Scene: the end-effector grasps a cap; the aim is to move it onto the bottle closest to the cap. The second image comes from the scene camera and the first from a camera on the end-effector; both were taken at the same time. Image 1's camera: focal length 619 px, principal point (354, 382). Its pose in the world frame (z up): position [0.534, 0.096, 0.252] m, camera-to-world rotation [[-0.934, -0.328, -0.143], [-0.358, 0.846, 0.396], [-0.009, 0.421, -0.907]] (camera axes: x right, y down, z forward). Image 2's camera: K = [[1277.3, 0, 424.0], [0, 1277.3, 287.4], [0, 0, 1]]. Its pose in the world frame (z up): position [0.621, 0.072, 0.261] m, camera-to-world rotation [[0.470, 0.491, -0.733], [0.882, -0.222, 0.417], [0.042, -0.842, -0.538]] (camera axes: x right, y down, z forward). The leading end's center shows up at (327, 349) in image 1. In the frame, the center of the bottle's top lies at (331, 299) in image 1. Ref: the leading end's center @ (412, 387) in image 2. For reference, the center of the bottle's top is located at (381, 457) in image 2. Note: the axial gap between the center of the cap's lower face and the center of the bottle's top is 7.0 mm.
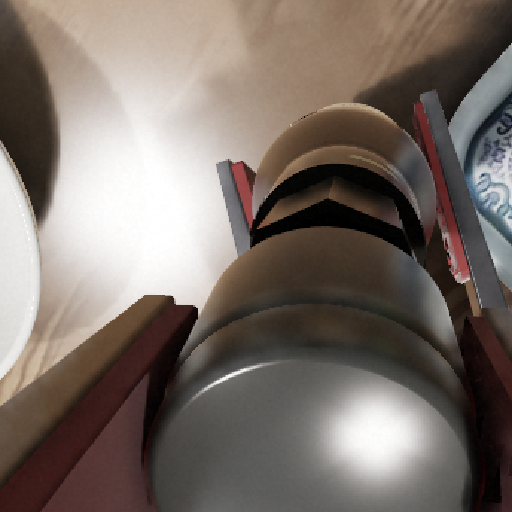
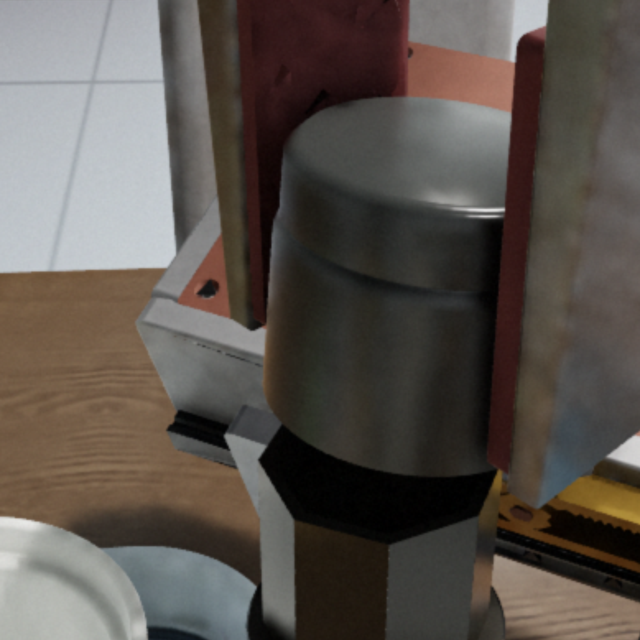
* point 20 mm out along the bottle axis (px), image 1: (322, 357)
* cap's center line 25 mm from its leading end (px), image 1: (315, 482)
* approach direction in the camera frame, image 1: [0.01, -0.42, 0.91]
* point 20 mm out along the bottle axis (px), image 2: (386, 298)
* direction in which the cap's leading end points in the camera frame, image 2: [-0.11, 0.88, 0.46]
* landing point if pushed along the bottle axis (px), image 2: (410, 439)
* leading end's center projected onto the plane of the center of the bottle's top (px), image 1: (329, 330)

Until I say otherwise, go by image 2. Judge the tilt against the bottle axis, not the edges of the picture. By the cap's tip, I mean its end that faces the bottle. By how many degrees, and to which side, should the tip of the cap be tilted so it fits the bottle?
4° to the right

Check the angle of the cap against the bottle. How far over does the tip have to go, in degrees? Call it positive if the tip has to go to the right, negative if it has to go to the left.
+4°

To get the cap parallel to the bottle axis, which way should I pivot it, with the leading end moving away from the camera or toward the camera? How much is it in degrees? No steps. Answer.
away, 5 degrees

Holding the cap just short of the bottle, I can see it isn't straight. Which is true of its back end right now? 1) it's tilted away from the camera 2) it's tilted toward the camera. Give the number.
1

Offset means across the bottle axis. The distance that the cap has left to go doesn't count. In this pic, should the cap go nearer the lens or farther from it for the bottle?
Nearer

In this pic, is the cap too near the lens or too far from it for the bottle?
Too far

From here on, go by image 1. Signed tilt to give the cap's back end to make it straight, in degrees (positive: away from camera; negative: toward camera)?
-7°

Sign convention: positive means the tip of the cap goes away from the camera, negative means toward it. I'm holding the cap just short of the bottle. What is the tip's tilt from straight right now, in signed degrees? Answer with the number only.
-7

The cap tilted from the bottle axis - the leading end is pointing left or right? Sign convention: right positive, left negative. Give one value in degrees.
-1
